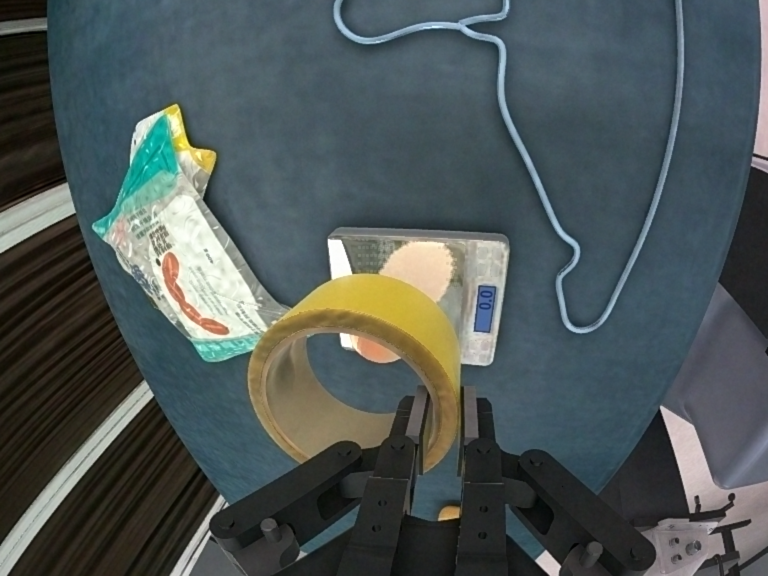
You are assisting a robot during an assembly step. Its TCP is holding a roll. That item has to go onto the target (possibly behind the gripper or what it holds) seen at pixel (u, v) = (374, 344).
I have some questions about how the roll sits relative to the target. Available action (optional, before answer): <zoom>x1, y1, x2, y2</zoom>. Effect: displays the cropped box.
<zoom>250, 210, 510, 470</zoom>
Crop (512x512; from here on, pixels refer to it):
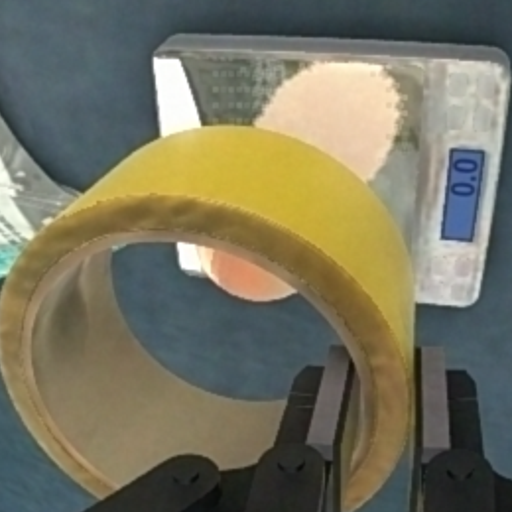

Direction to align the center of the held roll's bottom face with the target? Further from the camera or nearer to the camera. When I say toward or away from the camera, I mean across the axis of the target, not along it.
Further

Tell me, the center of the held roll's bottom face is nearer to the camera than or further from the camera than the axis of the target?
Nearer

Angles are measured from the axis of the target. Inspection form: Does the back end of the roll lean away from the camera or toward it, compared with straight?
The back end leans 12.7° toward the camera.

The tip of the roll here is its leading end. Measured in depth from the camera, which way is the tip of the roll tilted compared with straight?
Away from the camera
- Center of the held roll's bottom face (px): (239, 292)
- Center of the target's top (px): (245, 264)
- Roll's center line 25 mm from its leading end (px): (217, 337)
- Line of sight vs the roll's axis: 32.4 degrees
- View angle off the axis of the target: 42.8 degrees
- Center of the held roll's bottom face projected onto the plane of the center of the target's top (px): (253, 260)
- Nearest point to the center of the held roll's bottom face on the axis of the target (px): (231, 295)
